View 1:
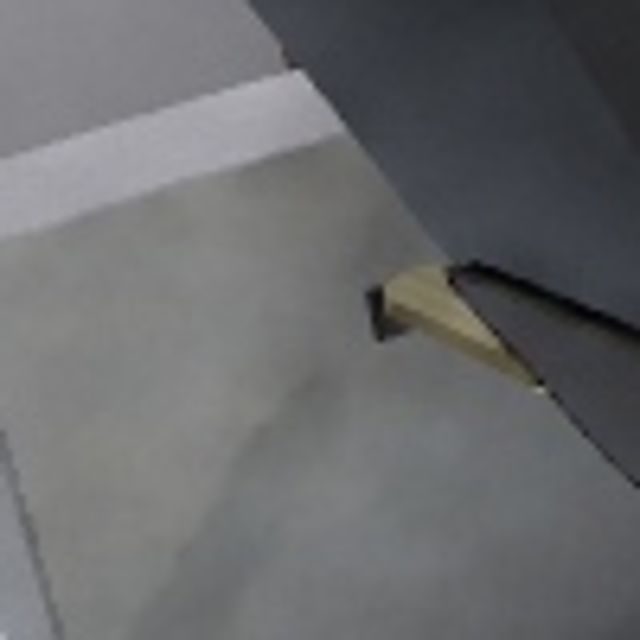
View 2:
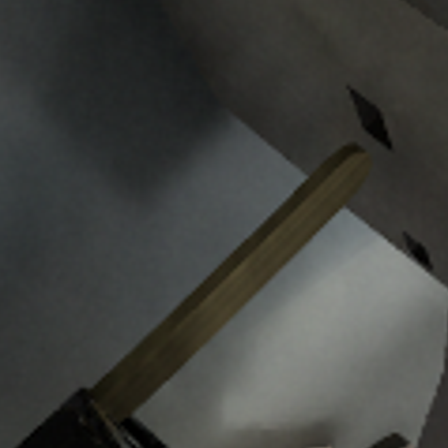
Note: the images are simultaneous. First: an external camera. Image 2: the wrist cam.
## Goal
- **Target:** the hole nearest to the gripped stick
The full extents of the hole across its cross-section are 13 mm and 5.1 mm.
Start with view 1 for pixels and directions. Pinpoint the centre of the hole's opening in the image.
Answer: (432, 296)
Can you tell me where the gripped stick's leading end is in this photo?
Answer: (412, 279)
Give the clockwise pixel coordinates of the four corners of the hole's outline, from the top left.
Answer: (365, 290), (487, 250), (495, 302), (375, 344)
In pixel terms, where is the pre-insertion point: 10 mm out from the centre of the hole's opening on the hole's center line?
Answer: (494, 324)
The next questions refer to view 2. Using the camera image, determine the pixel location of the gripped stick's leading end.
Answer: (365, 152)
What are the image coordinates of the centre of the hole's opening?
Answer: (371, 120)
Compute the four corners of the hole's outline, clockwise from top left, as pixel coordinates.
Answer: (347, 84), (379, 109), (394, 153), (363, 129)
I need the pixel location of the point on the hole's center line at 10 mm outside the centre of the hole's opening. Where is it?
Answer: (313, 179)
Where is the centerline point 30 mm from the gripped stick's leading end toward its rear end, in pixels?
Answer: (177, 339)
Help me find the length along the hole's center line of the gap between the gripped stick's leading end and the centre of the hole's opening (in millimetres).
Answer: 4.4 mm
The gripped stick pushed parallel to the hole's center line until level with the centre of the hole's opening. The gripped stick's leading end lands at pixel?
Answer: (391, 125)
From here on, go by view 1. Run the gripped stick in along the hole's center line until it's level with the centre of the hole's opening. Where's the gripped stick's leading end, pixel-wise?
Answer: (385, 268)
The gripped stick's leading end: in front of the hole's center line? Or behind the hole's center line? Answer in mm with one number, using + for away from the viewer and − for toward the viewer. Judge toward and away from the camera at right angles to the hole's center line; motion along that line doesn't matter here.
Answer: -5.7
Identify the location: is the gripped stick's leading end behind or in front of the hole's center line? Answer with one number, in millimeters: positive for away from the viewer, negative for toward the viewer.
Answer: -5.7
